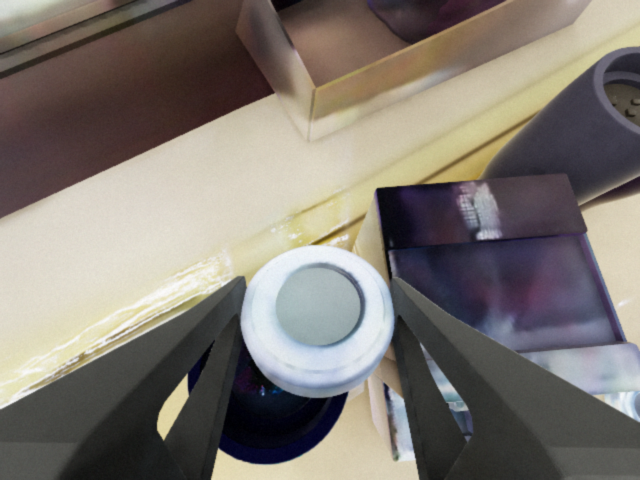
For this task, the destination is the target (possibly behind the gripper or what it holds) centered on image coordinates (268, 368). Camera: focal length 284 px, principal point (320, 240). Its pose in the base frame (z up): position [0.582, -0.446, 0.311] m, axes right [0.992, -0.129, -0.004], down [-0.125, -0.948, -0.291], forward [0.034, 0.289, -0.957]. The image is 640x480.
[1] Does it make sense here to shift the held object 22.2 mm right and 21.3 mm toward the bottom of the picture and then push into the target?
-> Not yet. That move goes the wrong way. Tilt the held object's rear end 23° toward the bottom of the picture, pivoting on its leading end. Shift the held object 22.2 mm left and 21.3 mm toward the bottom of the picture. Then slide it straight in.
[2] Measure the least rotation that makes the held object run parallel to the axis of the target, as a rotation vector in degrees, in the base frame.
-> [23, -4, 0]
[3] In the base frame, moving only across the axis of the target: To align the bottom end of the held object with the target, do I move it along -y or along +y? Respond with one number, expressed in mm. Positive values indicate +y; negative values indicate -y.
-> -18.2
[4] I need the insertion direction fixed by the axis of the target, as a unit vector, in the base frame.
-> [0.00, 0.00, -1.00]
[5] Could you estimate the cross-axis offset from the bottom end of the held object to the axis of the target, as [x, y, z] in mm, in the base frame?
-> [-24.8, -18.2, 0.0]
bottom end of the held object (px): (317, 319)
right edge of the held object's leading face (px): (387, 319)
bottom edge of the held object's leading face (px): (317, 397)
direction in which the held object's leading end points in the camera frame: [-0.01, 0.65, 0.76]
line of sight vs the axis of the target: 12°
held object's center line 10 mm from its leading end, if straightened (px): (317, 318)
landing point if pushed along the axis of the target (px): (317, 319)
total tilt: 23°
